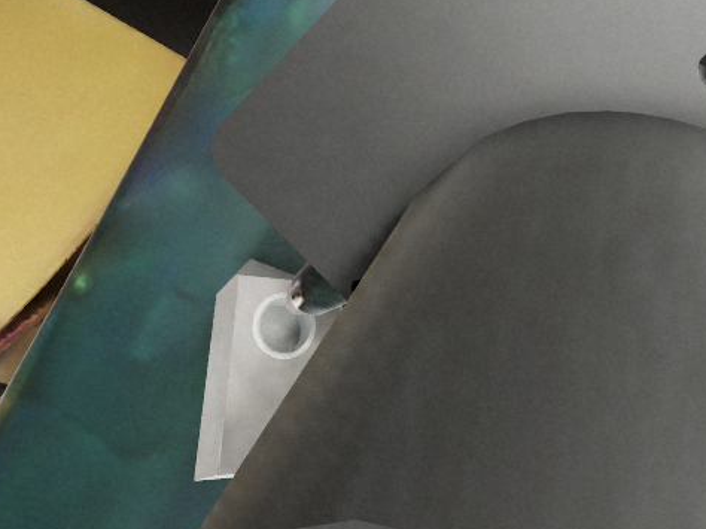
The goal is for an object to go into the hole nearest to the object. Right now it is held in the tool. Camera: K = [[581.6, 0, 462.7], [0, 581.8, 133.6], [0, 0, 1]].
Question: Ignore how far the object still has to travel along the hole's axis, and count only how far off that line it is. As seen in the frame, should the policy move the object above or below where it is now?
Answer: Below
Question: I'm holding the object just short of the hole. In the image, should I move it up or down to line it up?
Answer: down
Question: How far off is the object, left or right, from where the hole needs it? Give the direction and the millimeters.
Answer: 2 mm right
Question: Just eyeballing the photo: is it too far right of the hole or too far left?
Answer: It's too far right.
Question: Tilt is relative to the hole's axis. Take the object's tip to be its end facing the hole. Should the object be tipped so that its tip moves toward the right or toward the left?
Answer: Its tip should move toward the right.
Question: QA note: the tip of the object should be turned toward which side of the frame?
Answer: Right
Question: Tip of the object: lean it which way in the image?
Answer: Right
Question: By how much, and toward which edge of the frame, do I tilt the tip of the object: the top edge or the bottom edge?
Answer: 9° toward the top edge
